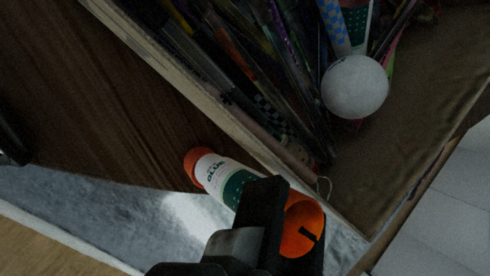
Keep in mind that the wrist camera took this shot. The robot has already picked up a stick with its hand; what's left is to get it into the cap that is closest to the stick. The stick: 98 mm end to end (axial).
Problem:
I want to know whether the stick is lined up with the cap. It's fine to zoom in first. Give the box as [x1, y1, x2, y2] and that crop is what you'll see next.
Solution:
[160, 110, 260, 210]
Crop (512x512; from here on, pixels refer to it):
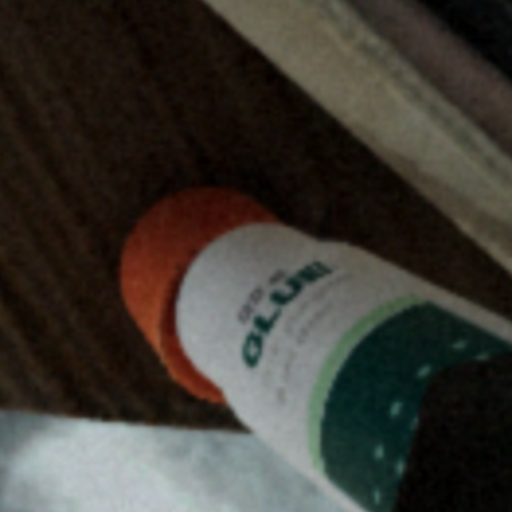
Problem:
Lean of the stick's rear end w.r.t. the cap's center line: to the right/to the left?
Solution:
Right
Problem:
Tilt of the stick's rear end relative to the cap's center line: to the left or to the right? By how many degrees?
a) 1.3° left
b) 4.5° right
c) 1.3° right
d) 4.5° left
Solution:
b
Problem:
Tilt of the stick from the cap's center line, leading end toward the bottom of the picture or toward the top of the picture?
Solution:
Down
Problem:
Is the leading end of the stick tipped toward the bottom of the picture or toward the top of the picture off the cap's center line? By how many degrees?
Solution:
Down, 4.2°
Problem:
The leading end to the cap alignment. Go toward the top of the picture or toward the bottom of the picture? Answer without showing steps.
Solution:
Down
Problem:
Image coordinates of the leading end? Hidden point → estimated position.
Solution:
(257, 306)
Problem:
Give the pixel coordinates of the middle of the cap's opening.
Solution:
(248, 317)
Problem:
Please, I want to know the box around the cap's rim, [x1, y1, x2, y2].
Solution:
[165, 235, 327, 396]
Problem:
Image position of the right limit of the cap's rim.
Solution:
(329, 304)
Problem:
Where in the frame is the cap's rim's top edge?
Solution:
(245, 235)
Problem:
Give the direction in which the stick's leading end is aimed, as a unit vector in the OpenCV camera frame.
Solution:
[-0.48, -0.15, 0.87]
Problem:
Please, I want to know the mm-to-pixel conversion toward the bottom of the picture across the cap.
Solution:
6.7
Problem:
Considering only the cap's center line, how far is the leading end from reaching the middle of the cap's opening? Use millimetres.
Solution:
4.5 mm
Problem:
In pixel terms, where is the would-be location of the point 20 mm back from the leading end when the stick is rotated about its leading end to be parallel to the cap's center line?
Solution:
(305, 357)
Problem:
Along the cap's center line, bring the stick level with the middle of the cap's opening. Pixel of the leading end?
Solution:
(248, 295)
